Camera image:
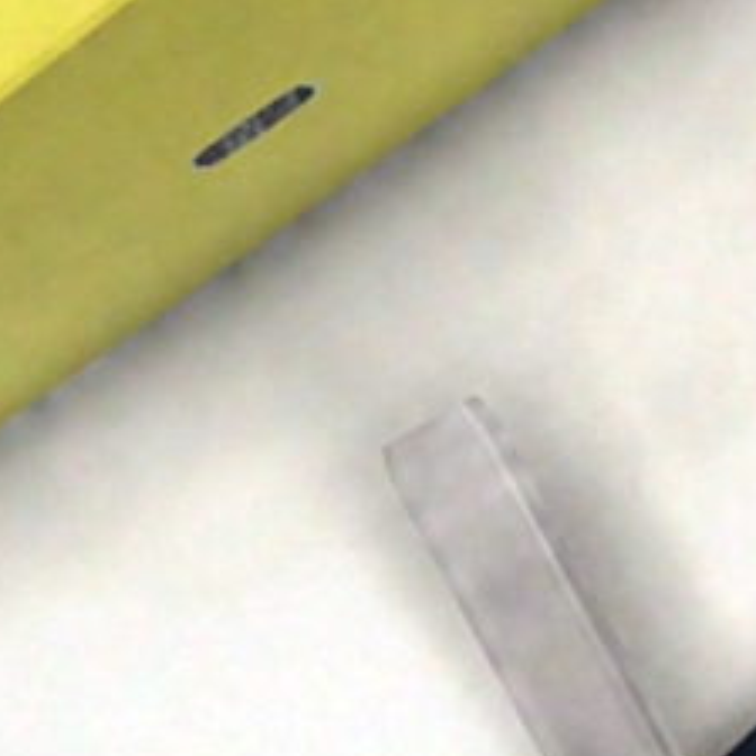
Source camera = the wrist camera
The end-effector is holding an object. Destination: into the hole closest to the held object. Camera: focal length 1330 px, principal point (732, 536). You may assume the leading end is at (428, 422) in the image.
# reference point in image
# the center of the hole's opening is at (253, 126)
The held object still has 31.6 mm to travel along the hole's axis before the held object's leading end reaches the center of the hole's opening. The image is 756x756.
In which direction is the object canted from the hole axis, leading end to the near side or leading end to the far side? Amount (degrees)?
3° to the near side

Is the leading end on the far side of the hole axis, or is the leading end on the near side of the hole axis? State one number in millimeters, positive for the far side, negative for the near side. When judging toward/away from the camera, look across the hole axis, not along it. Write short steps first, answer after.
Leading end at (428, 422), hole at (253, 126)
Gap along the axis ≈ 31.6 mm
Pushed straight in, it lands at (249, 111)
Its miss has a component of 15.7 px to the near side
Scale that way ≈ 5.08 px/mm
Offset = 15.7 / 5.08 = 3.1 mm
=> -3.1

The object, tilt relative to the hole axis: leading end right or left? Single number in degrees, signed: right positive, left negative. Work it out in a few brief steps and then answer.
Leading end at (428, 422)
20 mm back along its center line: (537, 622)
If it were straight, that would be at (542, 619)
The difference has a component of 5.9 px left
At about 11.5 px/mm, that's 5.9 / 11.5 = 0.5 mm
Its back end leans asin(0.5 / 20) = 1° that way, so its leading end points right
=> 1
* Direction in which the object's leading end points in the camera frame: [-0.47, -0.88, -0.04]
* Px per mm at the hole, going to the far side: 5.0
